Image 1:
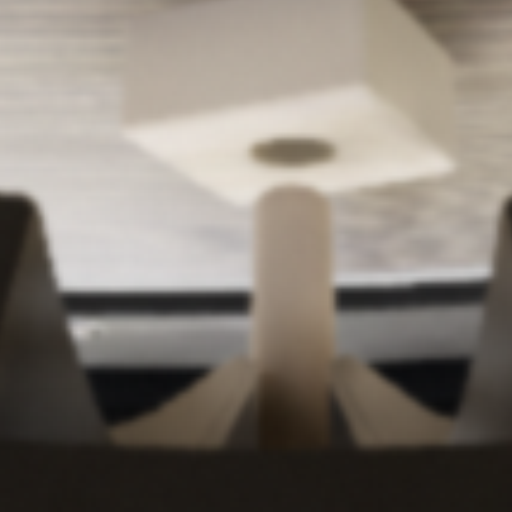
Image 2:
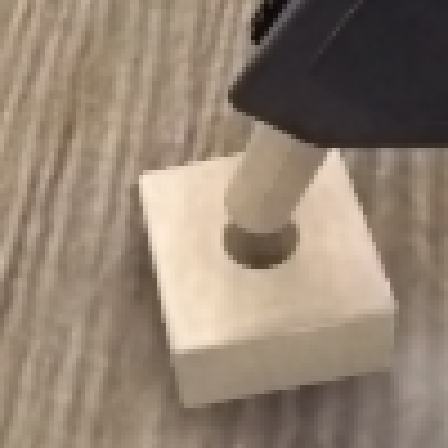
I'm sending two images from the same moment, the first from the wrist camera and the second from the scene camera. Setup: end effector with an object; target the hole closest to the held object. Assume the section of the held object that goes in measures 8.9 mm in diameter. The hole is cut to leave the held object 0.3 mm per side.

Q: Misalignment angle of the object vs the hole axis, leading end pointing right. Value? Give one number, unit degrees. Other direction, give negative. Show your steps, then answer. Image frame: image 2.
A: Leading end at (255, 206)
10 mm back along its center line: (280, 162)
If it were straight, that would be at (252, 156)
The difference has a component of 27.5 px right
At about 8.42 px/mm, that's 27.5 / 8.42 = 3.3 mm
Its tail end leans asin(3.3 / 10) = 19° that way, so its leading end points left
=> -19
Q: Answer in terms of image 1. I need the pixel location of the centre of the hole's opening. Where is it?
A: (293, 154)
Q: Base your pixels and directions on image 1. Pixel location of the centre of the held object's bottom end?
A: (293, 205)
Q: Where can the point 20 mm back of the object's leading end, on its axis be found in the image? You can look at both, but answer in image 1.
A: (291, 350)
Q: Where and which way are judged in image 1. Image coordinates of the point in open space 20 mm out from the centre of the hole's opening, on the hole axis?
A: (294, 320)
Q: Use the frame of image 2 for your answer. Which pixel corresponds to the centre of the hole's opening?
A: (260, 236)
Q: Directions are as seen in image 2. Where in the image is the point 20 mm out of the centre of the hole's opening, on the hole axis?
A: (255, 135)
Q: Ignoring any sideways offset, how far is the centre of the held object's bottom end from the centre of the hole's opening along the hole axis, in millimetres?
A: 6.1 mm
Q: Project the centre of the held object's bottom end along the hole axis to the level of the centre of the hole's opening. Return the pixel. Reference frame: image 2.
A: (257, 235)
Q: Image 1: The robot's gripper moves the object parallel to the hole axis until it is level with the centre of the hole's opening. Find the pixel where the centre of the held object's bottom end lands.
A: (292, 156)
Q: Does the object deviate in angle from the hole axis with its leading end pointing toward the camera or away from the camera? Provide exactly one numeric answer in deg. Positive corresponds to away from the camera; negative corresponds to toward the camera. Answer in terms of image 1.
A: 20
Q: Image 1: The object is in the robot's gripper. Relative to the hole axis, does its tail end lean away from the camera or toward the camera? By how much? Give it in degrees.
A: 20 degrees toward
